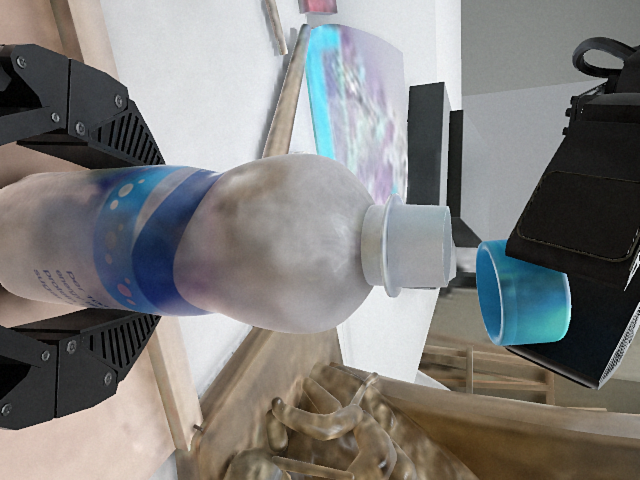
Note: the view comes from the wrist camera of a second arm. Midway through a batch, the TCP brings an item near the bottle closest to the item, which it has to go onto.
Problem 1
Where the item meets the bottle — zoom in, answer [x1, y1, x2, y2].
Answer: [340, 120, 640, 420]
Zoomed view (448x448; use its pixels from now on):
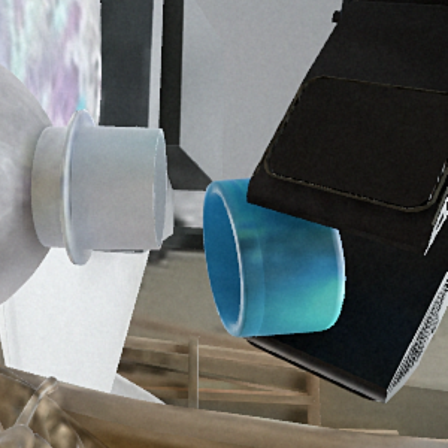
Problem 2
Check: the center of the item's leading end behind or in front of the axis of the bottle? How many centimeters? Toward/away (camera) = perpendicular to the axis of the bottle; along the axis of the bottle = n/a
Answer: Can't tell exactly from this view: probably between 0.50 cm in front and 0.60 cm behind. I'd look again from closer, or from another side.
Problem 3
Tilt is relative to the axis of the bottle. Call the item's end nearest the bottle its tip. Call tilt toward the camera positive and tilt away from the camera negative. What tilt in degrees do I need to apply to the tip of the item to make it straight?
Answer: -14°
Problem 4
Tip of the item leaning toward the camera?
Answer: Yes
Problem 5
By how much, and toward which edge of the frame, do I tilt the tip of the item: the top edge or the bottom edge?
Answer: 8° toward the top edge
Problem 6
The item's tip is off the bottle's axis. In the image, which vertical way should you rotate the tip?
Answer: Up
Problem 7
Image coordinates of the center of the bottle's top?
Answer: [160, 189]
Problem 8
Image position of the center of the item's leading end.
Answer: [220, 257]
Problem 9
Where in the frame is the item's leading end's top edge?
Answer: [211, 181]
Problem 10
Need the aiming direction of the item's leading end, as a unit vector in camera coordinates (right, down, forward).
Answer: [-0.98, 0.10, 0.17]
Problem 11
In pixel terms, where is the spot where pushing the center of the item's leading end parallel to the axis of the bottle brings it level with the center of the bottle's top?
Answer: [160, 253]
